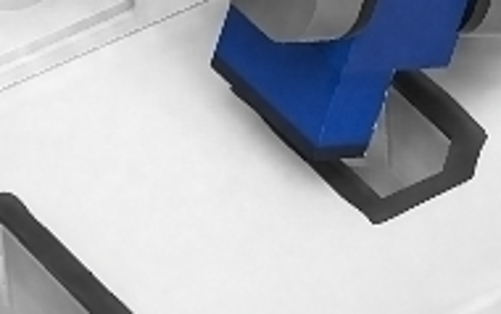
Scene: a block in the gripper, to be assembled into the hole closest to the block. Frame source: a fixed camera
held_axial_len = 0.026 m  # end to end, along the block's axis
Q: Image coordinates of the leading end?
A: (295, 110)
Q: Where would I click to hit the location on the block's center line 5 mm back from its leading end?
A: (311, 61)
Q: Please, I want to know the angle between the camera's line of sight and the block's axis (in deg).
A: 64.7
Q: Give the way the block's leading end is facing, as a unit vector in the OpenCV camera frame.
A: [-0.28, 0.87, 0.39]
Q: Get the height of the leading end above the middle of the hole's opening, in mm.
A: 5
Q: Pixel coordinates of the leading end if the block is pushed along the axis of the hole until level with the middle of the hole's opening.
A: (297, 155)
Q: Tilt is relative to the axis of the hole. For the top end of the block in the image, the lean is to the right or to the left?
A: right
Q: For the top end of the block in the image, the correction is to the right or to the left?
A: left
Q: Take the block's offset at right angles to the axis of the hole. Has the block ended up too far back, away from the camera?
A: No
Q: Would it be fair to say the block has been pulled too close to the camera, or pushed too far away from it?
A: pulled
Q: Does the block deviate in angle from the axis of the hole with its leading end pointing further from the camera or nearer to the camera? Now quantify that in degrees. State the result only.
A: 12.5 degrees nearer
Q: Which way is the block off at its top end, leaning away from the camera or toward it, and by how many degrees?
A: Away from the camera, 12.5°
